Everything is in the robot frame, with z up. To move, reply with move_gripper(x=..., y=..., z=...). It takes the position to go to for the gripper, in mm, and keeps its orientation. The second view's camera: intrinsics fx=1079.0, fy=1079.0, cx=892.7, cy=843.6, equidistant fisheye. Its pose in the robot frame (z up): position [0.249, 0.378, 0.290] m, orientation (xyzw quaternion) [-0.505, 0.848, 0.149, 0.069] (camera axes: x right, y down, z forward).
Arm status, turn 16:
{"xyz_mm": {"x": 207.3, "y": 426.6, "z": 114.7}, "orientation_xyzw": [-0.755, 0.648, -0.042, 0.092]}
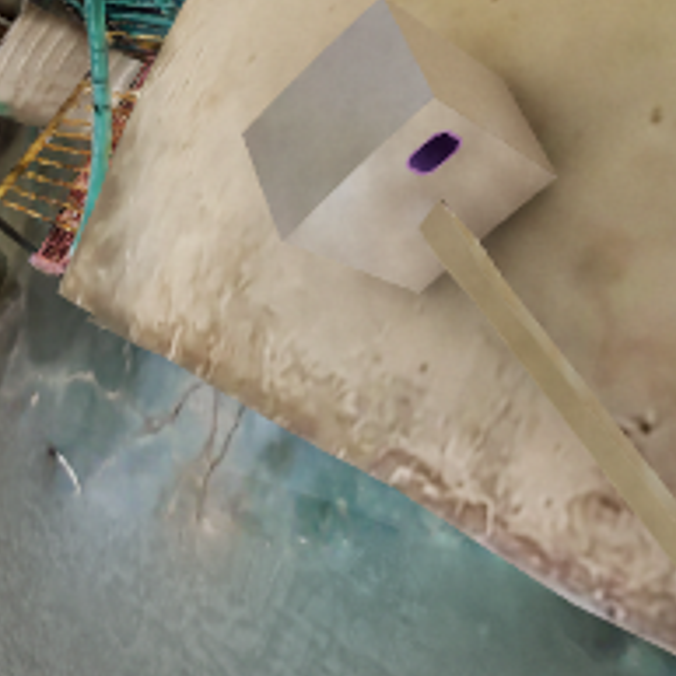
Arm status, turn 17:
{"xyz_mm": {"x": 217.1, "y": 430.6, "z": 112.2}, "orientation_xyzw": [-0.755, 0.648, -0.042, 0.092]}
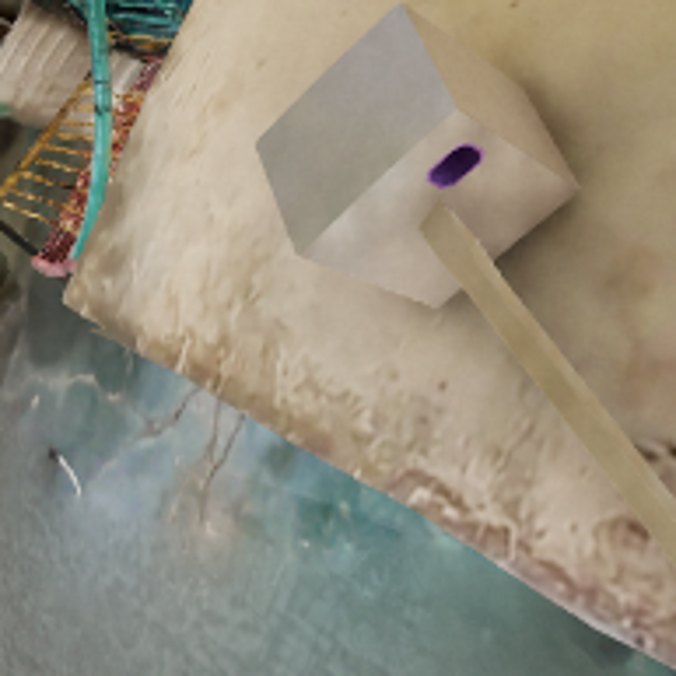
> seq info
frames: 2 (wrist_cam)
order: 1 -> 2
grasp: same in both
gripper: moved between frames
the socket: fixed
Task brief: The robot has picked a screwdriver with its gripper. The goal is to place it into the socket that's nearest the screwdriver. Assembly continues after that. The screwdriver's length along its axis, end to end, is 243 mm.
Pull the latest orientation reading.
[-0.755, 0.648, -0.042, 0.092]

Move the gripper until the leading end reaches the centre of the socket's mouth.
move_gripper(x=221.7, y=420.4, z=113.2)

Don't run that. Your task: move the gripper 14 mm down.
move_gripper(x=217.1, y=430.6, z=98.2)

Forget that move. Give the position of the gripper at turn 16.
{"x": 207.3, "y": 426.6, "z": 114.7}
